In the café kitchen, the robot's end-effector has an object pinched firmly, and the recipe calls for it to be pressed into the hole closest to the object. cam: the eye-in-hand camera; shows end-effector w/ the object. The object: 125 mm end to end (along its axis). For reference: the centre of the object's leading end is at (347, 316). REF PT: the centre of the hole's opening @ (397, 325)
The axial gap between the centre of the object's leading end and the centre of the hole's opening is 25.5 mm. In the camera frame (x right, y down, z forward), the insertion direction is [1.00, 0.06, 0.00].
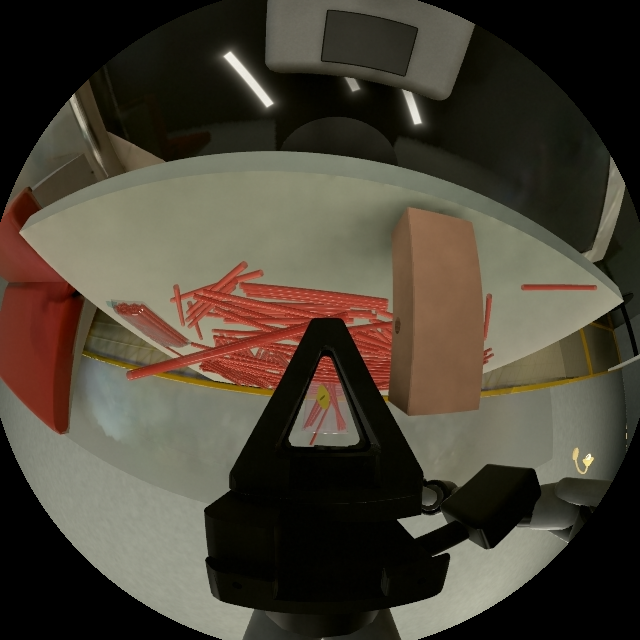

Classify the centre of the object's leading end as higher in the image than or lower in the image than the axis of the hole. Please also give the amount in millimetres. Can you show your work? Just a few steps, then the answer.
Leading end at (347, 316), hole at (397, 325)
Gap along the axis ≈ 25.5 mm
Pushed straight in, it lands at (396, 319)
Its miss has a component of 5.4 px up in the image
Scale that way ≈ 2.0 px/mm
Offset = 5.4 / 2.0 = 2.7 mm
So: 2.7 mm higher
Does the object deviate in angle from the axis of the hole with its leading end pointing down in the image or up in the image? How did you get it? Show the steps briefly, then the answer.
Leading end at (347, 316)
50 mm back along its center line: (246, 344)
If it were straight, that would be at (247, 310)
The difference has a component of 32.8 px down in the image
At about 2.05 px/mm, that's 32.8 / 2.05 = 16.0 mm
Its back end leans asin(16.0 / 50) = 19° that way, so its leading end points up in the image
So: up
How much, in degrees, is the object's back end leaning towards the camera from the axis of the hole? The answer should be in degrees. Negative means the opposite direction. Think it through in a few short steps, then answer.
If it were straight, the object would be seen about 84° from end-on
It's seen about 76° from end-on
Its back end leans 84 - 76 = 8° towards the camera, so its leading end points away from the camera
So: 8
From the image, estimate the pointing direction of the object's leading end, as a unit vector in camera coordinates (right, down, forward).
[0.96, -0.26, 0.13]
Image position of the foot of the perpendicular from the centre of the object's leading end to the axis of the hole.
(347, 322)
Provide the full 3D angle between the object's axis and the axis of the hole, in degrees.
21
